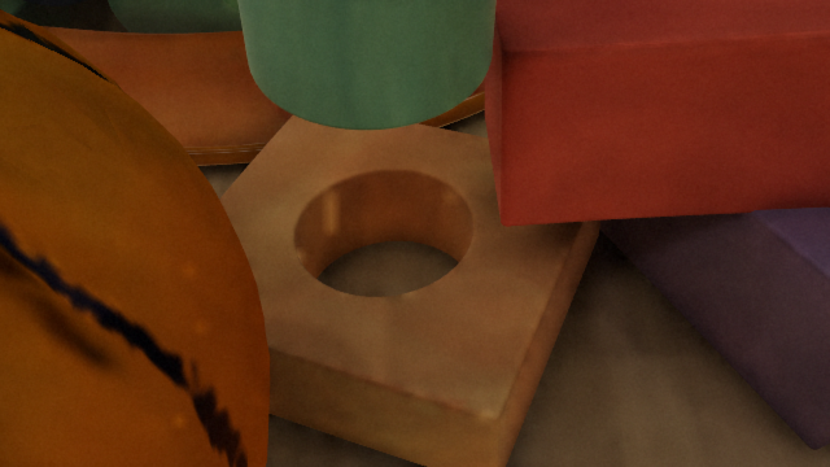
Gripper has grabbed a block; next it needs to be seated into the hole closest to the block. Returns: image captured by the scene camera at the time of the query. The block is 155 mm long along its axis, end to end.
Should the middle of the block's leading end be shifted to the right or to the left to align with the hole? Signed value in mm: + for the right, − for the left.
-0.5
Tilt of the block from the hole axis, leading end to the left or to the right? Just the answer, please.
Left
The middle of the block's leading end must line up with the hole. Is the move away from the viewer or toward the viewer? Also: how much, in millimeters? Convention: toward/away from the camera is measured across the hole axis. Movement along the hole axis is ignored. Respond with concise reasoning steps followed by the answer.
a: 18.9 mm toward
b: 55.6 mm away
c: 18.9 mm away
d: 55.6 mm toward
Leading end at (370, 53), hole at (385, 228)
Gap along the axis ≈ 52.0 mm
Pushed straight in, it lands at (394, 292)
Its miss has a component of 64.3 px toward the viewer
Scale that way ≈ 3.41 px/mm
Offset = 64.3 / 3.41 = 18.9 mm
Answer: c
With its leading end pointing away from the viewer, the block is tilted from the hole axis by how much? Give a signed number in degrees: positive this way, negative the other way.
+7
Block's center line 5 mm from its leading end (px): (369, 26)
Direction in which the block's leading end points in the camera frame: [0.01, 0.67, 0.74]
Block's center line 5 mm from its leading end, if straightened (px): (367, 23)
